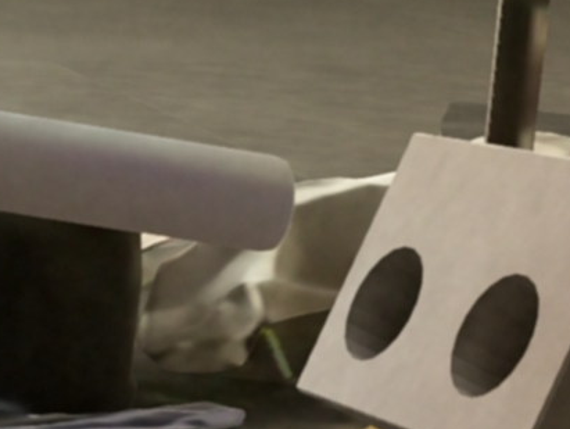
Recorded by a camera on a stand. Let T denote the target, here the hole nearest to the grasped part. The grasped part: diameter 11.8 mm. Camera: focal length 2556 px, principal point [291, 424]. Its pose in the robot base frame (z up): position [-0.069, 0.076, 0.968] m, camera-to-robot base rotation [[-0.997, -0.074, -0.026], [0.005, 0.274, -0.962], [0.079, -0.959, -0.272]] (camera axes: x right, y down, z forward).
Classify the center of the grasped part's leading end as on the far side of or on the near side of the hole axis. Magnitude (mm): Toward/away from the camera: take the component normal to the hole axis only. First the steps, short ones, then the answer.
Leading end at [284, 206], hole at [493, 335]
Gap along the axis ≈ 34.0 mm
Pushed straight in, it lands at [496, 319]
Its miss has a component of 5.4 px to the far side
Scale that way ≈ 4.05 px/mm
Offset = 5.4 / 4.05 = 1.3 mm
Final answer: far side, 1.3 mm
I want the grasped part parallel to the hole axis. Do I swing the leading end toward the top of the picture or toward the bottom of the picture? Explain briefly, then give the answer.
Leading end at [284, 206]
30 mm back along its center line: [43, 168]
If it were straight, that would be at [77, 97]
The difference has a component of 79.3 px toward the bottom of the picture
At about 8.58 px/mm, that's 79.3 / 8.58 = 9.2 mm
Its tail end leans asin(9.2 / 30) = 18° that way, so its leading end points toward the top of the picture
Final answer: down
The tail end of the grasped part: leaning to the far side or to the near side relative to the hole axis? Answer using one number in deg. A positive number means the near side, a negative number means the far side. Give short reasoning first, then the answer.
If it were straight, the grasped part would be seen about 64° from end-on
It's seen about 73° from end-on
Its tail end leans 73 - 64 = 9° to the far side, so its leading end points to the near side
Final answer: -9
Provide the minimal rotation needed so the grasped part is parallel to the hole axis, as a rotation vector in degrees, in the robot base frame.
[4, -18, 7]
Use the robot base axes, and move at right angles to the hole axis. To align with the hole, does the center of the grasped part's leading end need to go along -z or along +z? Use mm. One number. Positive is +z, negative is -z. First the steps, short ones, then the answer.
Move toward the bottom of the picture ≈ 2.0 mm, along [0.40, 0.17, -0.90]
Move to the far side ≈ -1.3 mm, along [0.38, -0.92, -0.01]
z: 2.0 × -0.9 + -1.3 × -0.01 = -1.8 mm
Final answer: -1.8
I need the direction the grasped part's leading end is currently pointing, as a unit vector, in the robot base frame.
[-0.96, -0.25, -0.13]
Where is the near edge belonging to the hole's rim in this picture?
[525, 352]
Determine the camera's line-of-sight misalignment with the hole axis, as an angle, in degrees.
59°
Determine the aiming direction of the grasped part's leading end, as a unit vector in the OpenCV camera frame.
[0.94, 0.13, 0.30]
